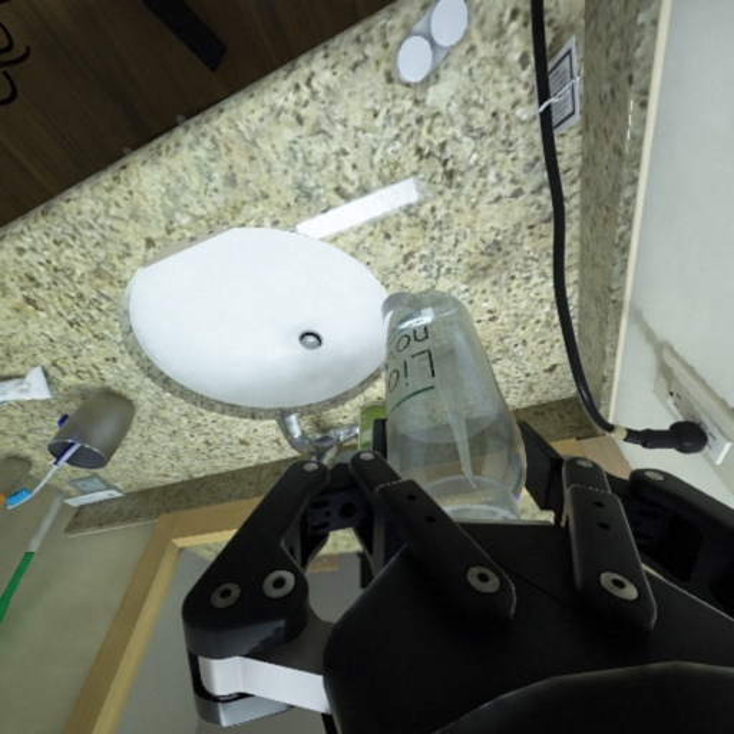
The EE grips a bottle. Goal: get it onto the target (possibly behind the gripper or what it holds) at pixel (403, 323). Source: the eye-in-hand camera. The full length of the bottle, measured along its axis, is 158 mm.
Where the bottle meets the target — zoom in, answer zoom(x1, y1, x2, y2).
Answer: zoom(280, 170, 640, 530)
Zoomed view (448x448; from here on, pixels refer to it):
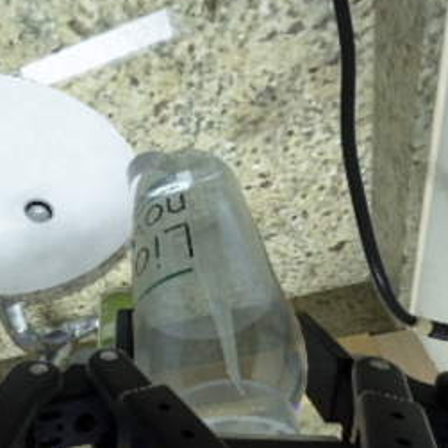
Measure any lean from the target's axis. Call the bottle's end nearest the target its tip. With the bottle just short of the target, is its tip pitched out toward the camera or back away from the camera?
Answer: Back away from the camera
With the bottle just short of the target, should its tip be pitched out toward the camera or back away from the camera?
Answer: Out toward the camera
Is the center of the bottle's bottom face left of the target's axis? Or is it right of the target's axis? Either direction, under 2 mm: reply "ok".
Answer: Right
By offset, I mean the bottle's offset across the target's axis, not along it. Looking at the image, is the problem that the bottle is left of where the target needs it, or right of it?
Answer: It's right of it.
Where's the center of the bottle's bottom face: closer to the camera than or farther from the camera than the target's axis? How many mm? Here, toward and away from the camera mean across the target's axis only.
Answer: Closer, 22.9 mm
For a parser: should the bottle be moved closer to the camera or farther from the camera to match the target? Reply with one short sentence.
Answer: It should be moved farther from the camera.
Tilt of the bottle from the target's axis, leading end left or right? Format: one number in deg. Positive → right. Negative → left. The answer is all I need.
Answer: 0
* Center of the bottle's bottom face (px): [185, 192]
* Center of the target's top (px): [154, 190]
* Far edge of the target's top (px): [157, 209]
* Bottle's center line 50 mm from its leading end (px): [195, 249]
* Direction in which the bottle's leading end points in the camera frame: [0.04, -0.62, 0.78]
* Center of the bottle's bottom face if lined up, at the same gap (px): [158, 227]
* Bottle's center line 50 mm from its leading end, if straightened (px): [196, 257]
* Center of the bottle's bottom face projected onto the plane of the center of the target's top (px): [178, 156]
